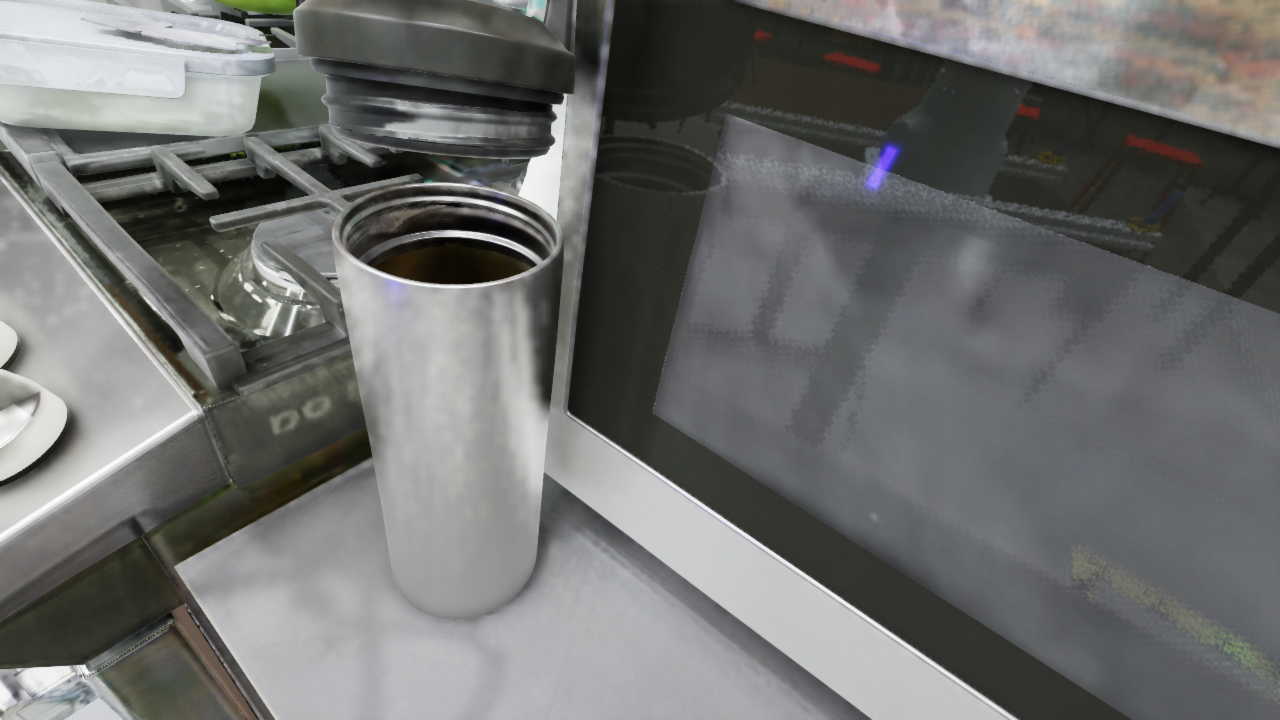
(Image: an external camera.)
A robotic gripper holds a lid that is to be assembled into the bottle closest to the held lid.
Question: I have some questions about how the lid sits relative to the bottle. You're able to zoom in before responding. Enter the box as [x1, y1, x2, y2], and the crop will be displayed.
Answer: [130, 0, 580, 450]
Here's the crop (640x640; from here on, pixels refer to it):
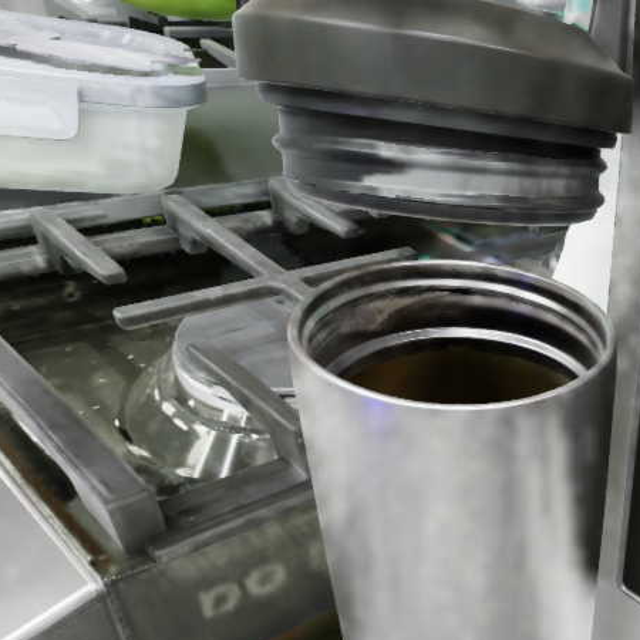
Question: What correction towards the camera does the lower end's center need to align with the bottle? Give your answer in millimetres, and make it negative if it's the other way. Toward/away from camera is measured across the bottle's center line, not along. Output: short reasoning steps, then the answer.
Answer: Lower end at [449, 205], bottle at [459, 324]
Gap along the axis ≈ 27.8 mm
Pushed straight in, it lands at [455, 322]
Its miss has a component of 1.2 px further from the camera
Scale that way ≈ 1.96 px/mm
Offset = 1.2 / 1.96 = 0.6 mm
So: 0.6
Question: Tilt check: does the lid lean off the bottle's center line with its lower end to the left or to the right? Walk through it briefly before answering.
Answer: Lower end at [449, 205]
30 mm back along its center line: [447, 49]
If it were straight, that would be at [442, 51]
The difference has a component of 5.4 px to the right
At about 5.36 px/mm, that's 5.4 / 5.36 = 1.0 mm
Its top leans asin(1.0 / 30) = 2° that way, so its lower end points to the left
So: Left
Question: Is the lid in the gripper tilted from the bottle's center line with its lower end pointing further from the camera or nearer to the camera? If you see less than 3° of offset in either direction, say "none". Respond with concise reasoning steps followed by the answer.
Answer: If it were straight, the lid would be seen about 70° from end-on
It's seen about 85° from end-on
Its top leans 85 - 70 = 15° further from the camera, so its lower end points nearer to the camera
So: Nearer
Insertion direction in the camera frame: [-0.16, 0.77, 0.62]
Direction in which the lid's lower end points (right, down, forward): [-0.12, 0.91, 0.41]
